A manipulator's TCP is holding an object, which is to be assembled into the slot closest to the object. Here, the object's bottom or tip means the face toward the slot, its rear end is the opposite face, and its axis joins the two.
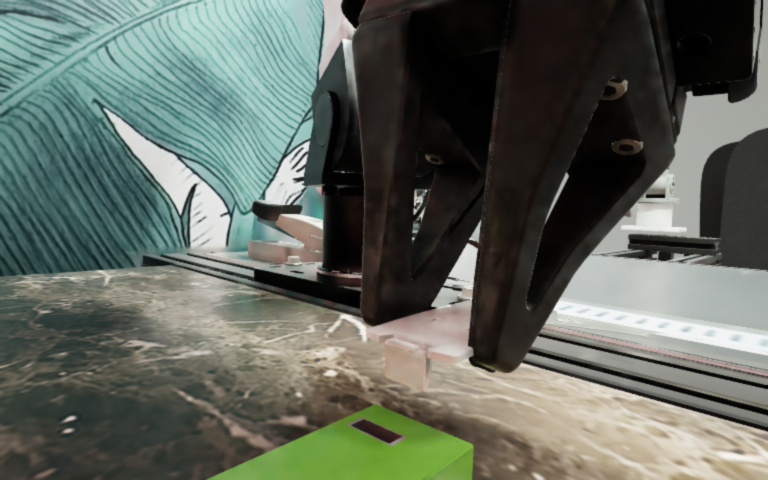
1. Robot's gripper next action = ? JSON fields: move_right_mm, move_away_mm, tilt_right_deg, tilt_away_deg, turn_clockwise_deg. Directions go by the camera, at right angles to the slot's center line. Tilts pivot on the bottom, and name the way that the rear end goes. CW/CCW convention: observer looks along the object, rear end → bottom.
{"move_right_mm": -6.1, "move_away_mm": 0.5, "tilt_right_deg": -1, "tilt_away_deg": 1, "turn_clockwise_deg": 1}
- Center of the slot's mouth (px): (376, 430)
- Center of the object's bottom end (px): (405, 384)
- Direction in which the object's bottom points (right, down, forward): [-0.05, 0.99, 0.09]
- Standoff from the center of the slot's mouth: 1.10 cm
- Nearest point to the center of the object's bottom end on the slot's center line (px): (377, 381)
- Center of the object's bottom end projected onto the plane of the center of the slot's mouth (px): (403, 433)
